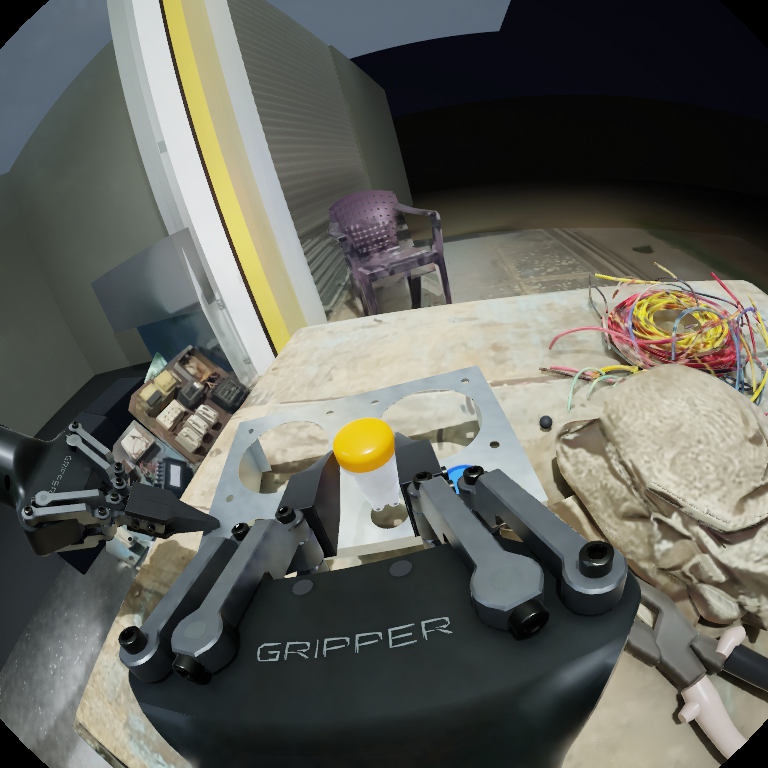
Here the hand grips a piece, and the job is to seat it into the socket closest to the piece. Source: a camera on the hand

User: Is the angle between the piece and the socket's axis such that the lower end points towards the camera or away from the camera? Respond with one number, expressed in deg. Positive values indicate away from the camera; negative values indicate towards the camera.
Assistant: 1.1
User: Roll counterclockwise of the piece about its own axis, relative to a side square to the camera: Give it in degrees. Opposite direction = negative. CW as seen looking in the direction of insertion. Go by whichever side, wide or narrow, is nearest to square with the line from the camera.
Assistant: -4.0
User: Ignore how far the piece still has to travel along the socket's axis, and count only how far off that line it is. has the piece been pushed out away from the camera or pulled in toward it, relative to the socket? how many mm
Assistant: pushed out away from the camera, 1.6 mm
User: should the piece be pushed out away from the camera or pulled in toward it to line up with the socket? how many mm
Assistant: pulled in toward the camera, 1.6 mm
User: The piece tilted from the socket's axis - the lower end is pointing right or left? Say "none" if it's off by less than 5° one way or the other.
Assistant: none
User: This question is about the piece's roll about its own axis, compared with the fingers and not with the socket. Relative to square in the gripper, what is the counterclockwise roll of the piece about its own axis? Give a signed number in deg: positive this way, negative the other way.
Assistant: 4.1
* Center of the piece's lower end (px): (385, 501)
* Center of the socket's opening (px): (389, 511)
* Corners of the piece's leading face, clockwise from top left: (371, 497), (395, 489), (400, 505), (375, 513)
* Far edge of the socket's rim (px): (383, 497)
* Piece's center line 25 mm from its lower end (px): (374, 471)
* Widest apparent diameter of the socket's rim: 40 px
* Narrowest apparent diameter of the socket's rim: 32 px
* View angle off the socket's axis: 36.5°
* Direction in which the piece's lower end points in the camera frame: [0.22, 0.79, 0.57]
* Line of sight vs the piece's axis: 37.2°
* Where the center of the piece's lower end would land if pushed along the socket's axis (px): (389, 509)
